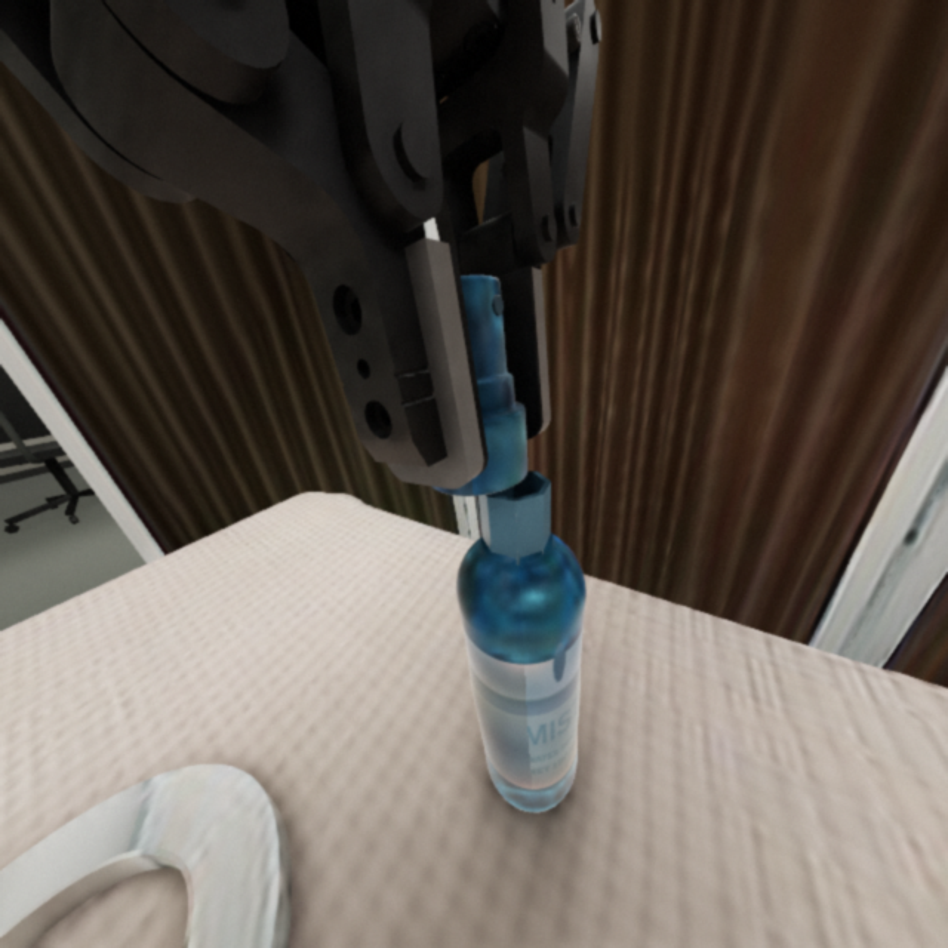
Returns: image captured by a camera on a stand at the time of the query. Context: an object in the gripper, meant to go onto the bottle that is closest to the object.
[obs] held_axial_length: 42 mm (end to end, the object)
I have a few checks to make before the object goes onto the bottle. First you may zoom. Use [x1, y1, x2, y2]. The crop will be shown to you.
[350, 390, 570, 610]
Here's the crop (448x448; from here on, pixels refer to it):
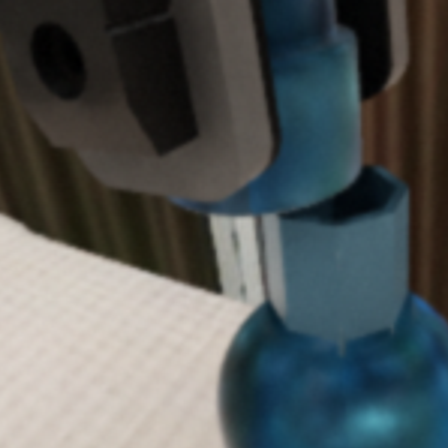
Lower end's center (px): [261, 174]
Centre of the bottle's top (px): [332, 189]
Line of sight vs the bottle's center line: 64°
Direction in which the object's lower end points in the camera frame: [0.09, 0.92, 0.39]
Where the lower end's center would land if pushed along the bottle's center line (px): [264, 201]
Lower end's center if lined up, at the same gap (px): [330, 162]
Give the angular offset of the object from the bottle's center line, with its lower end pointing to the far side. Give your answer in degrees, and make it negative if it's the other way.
-1
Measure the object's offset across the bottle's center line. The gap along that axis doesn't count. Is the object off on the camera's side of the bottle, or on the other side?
the camera's side
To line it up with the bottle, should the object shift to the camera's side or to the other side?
the other side
